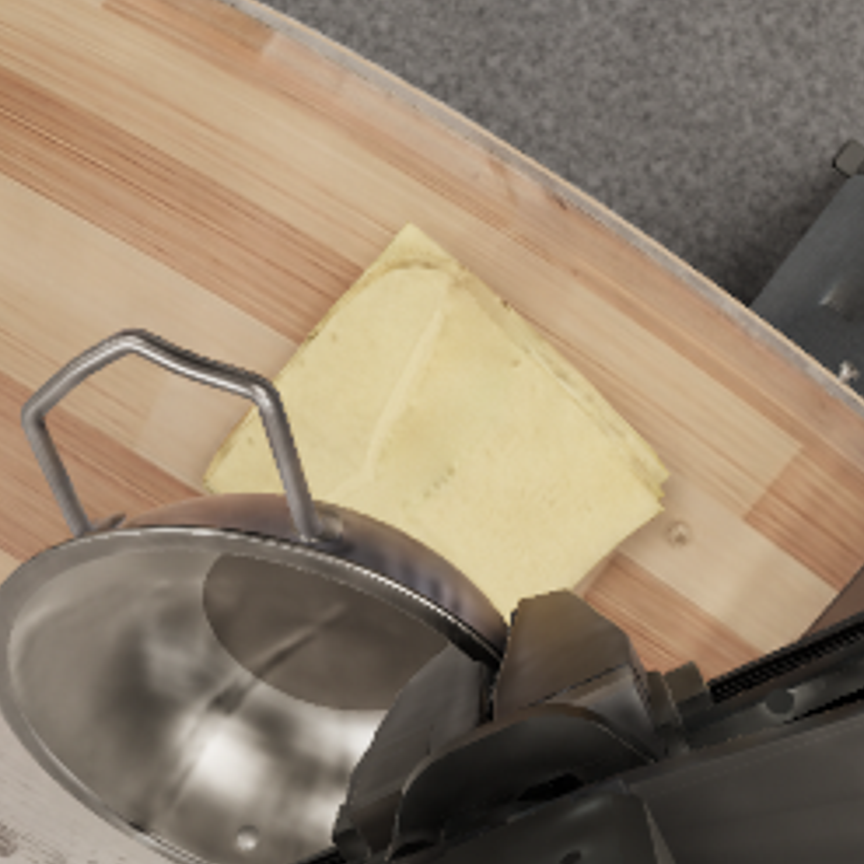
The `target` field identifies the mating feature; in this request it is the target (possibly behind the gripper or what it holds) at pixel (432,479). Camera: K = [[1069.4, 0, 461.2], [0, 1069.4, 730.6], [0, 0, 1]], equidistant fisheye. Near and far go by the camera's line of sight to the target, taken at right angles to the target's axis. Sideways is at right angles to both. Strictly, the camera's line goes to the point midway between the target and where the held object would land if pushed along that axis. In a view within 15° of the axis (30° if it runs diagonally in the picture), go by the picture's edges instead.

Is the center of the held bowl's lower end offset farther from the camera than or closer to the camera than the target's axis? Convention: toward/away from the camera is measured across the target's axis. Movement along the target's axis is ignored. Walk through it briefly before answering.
Leading end at [323, 623], target at [432, 479]
Gap along the axis ≈ 142.5 mm
Pushed straight in, it lands at [437, 418]
Its miss has a component of 56.1 px closer to the camera
Scale that way ≈ 3.17 px/mm
Offset = 56.1 / 3.17 = 17.7 mm
Answer: Closer
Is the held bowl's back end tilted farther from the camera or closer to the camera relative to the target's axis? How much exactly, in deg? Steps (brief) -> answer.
If it were straight, the held bowl would be seen about 29° from end-on
It's seen about 50° from end-on
Its back end leans 50 - 29 = 21° farther from the camera, so its leading end points closer to the camera
Answer: Farther, 21 deg
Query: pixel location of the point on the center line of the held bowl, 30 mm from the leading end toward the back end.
[270, 760]
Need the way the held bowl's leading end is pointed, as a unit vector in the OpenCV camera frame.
[0.20, -0.78, 0.59]
